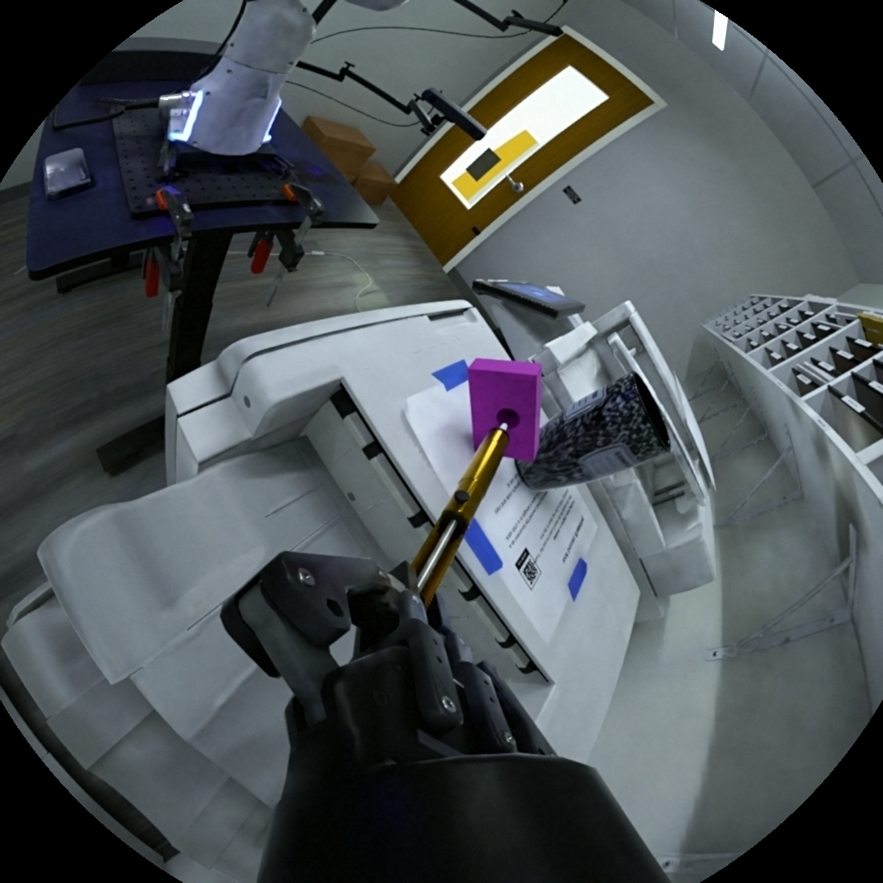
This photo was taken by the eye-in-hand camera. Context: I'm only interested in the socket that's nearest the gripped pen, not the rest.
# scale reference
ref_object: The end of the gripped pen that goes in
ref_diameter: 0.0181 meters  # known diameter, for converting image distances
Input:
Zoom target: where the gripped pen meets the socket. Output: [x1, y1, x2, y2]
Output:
[450, 380, 550, 480]
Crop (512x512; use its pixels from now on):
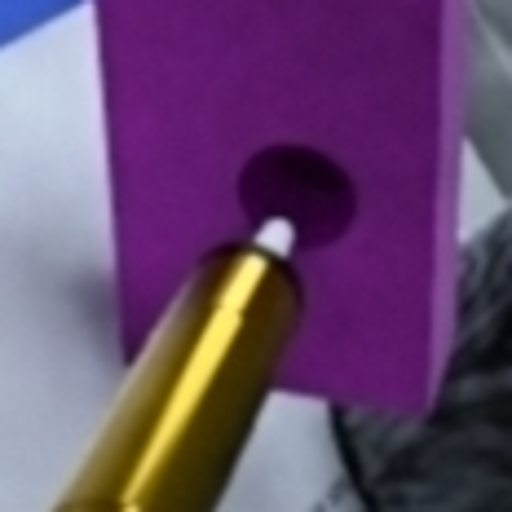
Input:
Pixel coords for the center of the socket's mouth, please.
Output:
(296, 197)
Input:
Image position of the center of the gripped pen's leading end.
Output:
(278, 233)
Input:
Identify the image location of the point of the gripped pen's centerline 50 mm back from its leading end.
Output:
(197, 391)
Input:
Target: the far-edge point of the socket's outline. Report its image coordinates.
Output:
(274, 242)
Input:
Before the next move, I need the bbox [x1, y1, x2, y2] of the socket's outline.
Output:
[237, 144, 356, 249]
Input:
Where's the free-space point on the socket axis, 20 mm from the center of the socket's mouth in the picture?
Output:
(264, 261)
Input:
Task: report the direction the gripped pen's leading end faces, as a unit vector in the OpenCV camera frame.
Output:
[0.38, -0.49, 0.78]
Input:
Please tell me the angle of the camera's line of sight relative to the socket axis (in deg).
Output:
36 degrees
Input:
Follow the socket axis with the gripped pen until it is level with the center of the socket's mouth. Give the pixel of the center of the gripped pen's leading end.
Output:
(296, 198)
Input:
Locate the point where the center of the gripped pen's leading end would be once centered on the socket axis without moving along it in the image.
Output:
(279, 233)
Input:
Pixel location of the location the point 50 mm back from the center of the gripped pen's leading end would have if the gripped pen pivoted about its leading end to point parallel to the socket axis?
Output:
(186, 416)
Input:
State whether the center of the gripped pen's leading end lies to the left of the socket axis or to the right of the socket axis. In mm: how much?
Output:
left, 0.1 mm
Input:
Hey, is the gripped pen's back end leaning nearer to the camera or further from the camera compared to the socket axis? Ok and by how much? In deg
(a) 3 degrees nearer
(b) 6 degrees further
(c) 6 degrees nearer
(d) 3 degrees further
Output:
c
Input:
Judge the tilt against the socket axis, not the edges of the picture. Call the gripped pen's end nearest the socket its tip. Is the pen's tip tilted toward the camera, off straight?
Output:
No.
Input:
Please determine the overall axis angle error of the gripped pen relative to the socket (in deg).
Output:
6 degrees
